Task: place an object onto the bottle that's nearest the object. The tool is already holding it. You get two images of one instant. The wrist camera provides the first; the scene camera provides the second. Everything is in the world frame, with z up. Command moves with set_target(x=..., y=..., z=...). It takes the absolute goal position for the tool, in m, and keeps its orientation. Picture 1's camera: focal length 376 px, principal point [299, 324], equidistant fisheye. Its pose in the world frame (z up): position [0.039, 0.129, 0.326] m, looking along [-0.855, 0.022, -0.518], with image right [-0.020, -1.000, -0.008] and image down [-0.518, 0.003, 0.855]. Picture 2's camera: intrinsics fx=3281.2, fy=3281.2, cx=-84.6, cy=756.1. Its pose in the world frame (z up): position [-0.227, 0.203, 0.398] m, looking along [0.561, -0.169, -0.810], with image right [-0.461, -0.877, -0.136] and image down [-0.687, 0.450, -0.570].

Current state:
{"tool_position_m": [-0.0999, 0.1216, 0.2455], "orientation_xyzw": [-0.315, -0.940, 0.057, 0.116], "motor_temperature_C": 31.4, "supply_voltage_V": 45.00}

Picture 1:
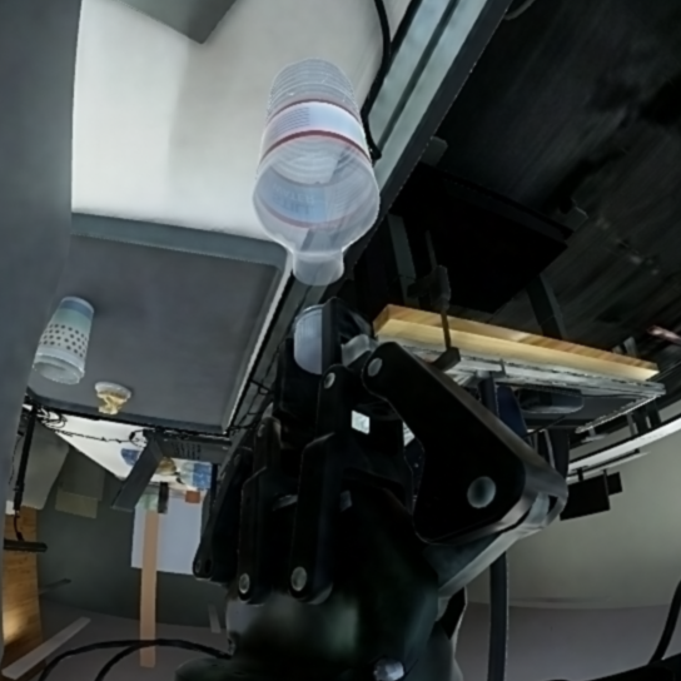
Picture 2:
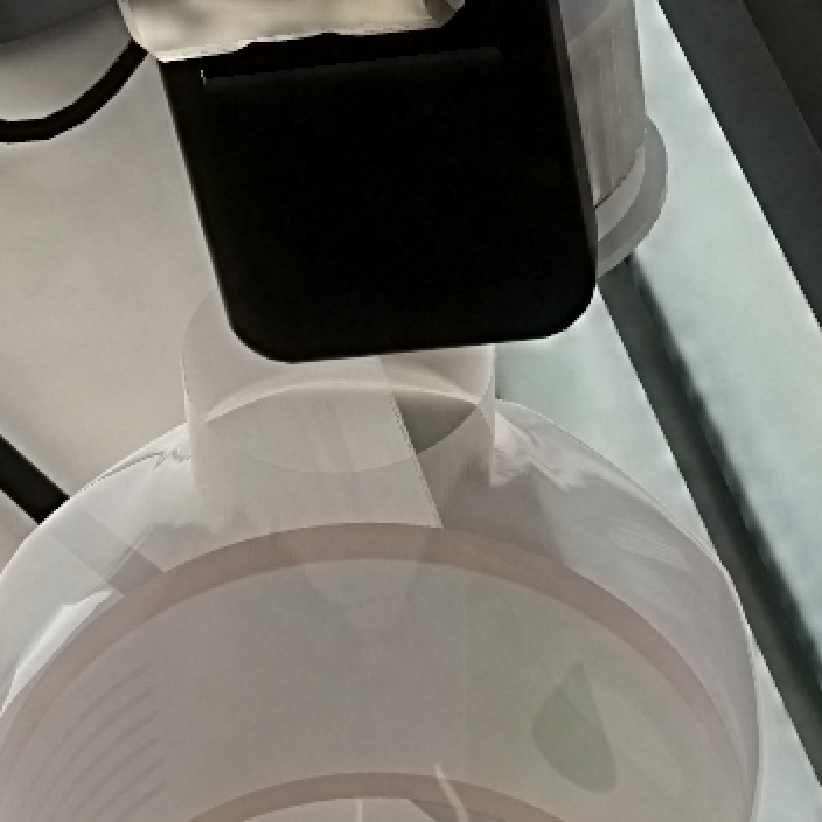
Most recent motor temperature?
31.4 C
